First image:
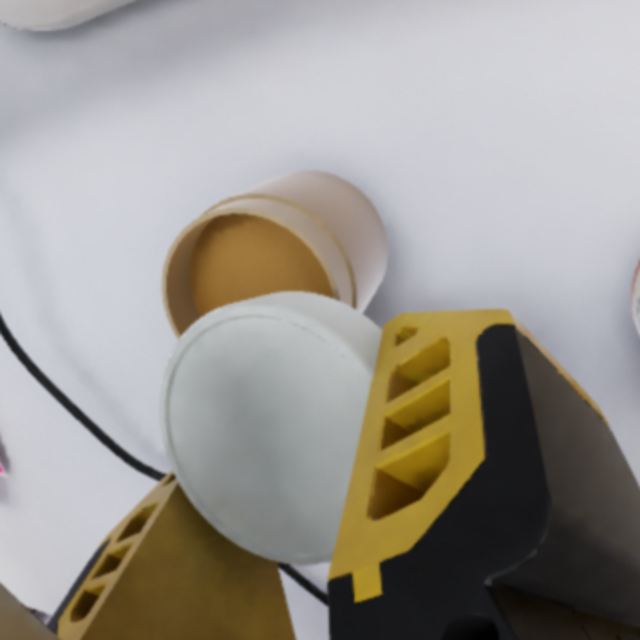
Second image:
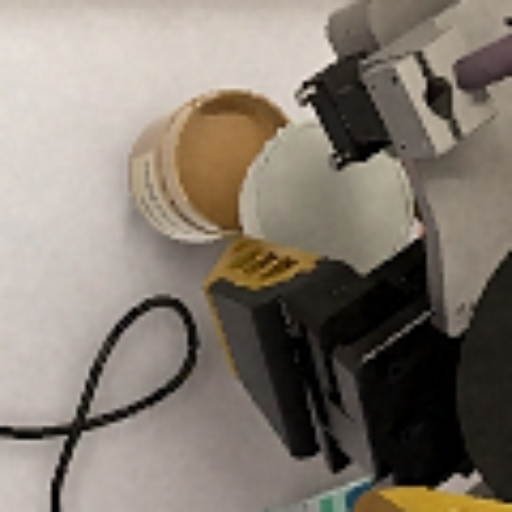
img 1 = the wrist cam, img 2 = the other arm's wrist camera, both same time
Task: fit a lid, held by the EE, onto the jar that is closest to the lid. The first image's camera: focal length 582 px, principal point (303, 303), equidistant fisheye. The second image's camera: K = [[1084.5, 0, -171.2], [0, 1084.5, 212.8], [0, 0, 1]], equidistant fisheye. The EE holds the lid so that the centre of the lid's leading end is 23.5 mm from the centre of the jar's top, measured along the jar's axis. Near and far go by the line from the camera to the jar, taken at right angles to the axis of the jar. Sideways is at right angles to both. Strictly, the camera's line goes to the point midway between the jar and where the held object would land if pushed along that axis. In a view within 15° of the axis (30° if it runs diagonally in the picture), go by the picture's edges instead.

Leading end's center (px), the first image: (302, 419)
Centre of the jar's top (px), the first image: (245, 304)
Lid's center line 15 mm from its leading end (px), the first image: (265, 444)
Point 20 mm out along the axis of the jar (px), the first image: (208, 336)
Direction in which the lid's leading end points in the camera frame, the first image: [0.46, -0.15, 0.88]
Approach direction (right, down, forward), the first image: [0.31, -0.35, 0.88]
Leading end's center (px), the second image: (320, 212)
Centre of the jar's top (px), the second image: (239, 160)
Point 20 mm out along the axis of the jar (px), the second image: (260, 154)
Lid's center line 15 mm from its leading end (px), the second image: (334, 199)
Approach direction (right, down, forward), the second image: [0.02, 0.05, 1.00]
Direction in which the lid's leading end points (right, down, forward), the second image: [0.14, 0.27, 0.95]
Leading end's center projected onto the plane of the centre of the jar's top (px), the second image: (292, 216)
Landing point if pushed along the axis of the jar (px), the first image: (332, 369)
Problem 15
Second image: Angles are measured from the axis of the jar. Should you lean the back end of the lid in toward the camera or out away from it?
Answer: away
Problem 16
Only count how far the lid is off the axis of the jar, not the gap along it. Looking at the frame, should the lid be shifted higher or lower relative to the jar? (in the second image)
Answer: Higher
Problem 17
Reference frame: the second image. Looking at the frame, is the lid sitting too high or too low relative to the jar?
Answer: Too low
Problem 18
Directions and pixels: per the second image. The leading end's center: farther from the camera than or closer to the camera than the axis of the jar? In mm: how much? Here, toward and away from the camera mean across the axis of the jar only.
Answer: Farther, 15.5 mm
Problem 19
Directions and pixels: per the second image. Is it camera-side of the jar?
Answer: No.
